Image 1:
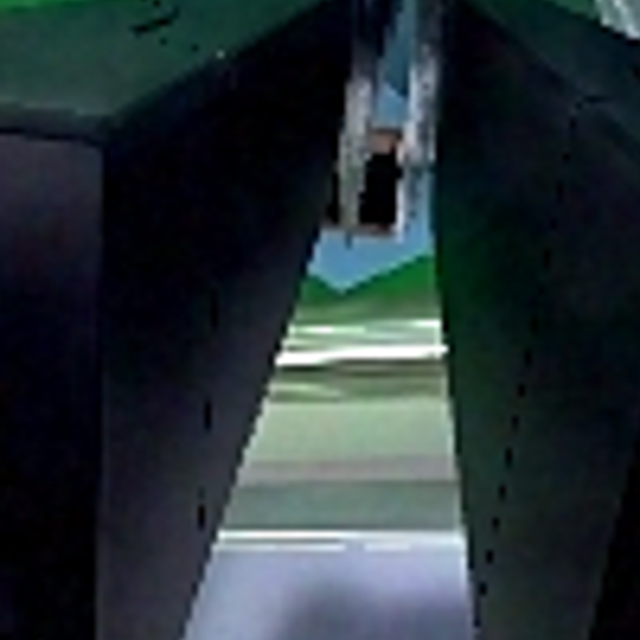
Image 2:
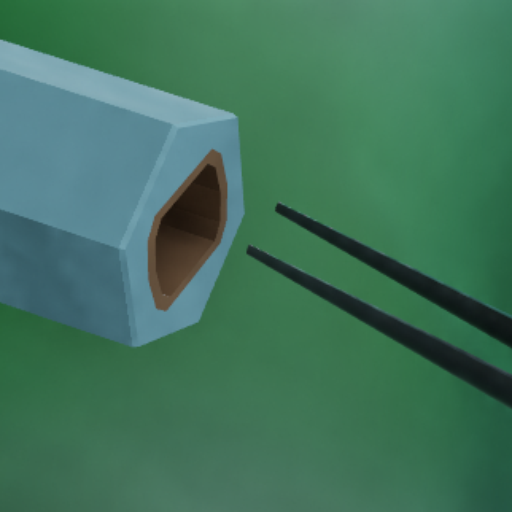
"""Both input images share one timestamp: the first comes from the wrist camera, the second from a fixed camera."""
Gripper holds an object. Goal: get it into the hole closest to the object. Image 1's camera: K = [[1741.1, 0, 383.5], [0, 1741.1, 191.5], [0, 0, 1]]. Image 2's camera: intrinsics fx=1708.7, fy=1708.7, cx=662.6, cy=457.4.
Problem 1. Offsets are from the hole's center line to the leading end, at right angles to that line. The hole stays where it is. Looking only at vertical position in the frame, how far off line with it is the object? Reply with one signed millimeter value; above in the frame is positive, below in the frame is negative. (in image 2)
+2.7 mm

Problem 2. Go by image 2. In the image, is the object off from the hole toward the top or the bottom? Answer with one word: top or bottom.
top

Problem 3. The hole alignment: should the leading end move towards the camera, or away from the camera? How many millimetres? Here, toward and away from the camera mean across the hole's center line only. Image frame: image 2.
Away, 7.6 mm

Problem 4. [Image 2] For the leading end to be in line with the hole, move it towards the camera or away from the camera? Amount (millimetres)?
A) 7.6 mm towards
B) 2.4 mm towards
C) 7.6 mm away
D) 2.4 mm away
C

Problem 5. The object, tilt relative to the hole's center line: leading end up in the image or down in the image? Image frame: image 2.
Up

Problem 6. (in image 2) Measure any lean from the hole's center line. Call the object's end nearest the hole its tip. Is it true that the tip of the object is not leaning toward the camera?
No

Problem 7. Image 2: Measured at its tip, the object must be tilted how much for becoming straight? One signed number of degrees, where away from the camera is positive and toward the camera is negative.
+11°
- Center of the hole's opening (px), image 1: (351, 178)
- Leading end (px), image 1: (372, 241)
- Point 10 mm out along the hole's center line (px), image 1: (351, 175)
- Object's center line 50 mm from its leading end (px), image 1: (392, 95)
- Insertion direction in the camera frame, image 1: [-0.01, 0.03, 1.00]
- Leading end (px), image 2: (262, 227)
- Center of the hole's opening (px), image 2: (189, 230)
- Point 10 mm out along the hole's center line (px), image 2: (274, 258)
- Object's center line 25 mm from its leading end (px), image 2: (480, 345)
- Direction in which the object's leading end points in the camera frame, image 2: [-0.88, -0.47, -0.08]
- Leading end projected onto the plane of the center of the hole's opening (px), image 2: (167, 196)
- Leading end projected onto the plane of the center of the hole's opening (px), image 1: (372, 240)

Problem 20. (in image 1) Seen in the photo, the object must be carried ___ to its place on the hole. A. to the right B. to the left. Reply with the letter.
B

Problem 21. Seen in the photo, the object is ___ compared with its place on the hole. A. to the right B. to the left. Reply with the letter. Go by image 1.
A
